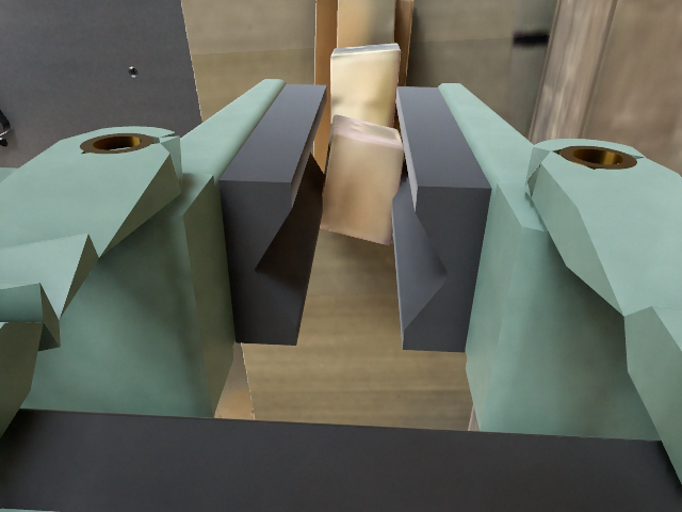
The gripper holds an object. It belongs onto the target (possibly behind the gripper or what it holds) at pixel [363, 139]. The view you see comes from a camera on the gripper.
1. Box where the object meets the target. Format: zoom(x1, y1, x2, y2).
zoom(170, 0, 500, 330)
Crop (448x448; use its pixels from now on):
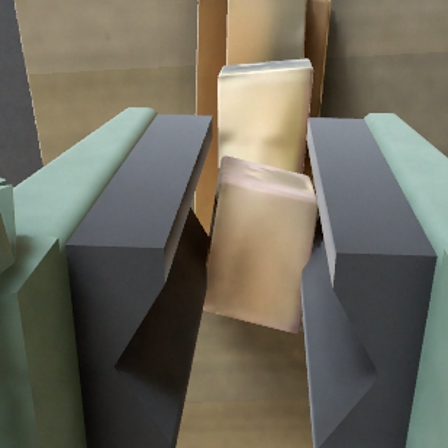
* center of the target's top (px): (262, 189)
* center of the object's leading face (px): (259, 230)
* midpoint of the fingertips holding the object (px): (257, 197)
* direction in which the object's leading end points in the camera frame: [0.05, -0.47, 0.88]
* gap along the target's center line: 42.6 mm
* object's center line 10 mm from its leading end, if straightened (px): (258, 254)
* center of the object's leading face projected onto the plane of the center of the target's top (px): (264, 162)

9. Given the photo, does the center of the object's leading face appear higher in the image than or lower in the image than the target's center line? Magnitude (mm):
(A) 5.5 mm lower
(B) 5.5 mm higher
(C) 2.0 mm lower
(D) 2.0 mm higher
B

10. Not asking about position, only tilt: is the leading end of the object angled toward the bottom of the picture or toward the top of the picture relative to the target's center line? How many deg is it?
0 degrees
